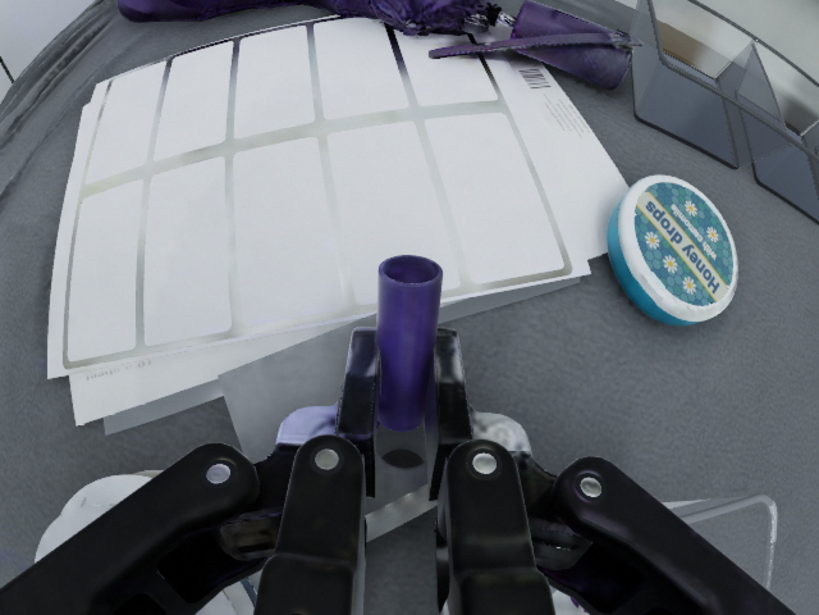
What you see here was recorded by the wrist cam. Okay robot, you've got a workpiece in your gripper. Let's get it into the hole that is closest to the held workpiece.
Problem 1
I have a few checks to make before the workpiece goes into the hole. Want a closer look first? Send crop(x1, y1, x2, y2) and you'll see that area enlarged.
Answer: crop(300, 170, 590, 460)
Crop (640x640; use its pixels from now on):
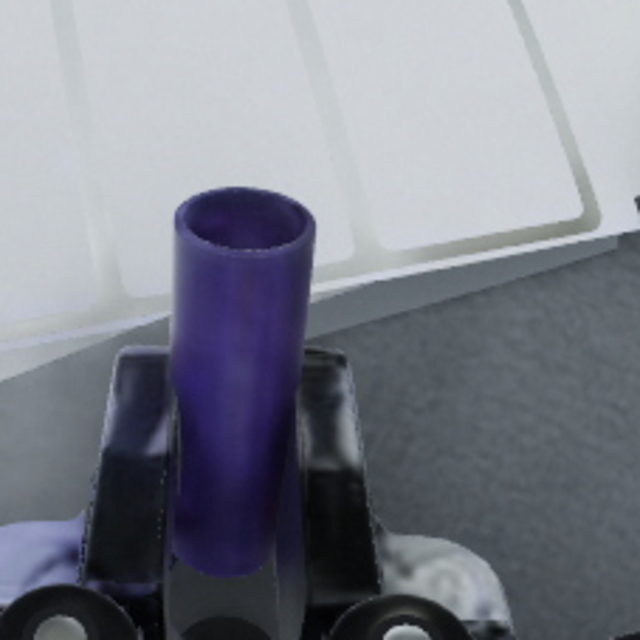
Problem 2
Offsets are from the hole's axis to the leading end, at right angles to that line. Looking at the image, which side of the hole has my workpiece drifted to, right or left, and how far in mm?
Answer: Left, 1.7 mm
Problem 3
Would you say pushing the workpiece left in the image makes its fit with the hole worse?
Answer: Yes
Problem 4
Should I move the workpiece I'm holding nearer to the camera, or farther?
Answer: I should move it nearer.
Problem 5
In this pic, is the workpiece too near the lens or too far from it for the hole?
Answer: Too far
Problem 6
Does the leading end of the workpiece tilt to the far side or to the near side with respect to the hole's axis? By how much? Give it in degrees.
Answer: 14.3° to the near side
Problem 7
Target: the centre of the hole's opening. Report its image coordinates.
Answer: (232, 595)
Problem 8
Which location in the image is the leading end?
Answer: (224, 535)
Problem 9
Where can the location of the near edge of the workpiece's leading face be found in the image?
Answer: (219, 578)
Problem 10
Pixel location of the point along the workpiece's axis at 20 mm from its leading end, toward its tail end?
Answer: (231, 415)
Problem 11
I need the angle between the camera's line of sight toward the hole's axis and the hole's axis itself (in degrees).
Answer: 24.1
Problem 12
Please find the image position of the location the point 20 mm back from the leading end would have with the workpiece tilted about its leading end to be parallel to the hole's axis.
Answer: (230, 449)
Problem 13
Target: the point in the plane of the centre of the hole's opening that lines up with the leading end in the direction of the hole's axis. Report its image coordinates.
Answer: (223, 546)
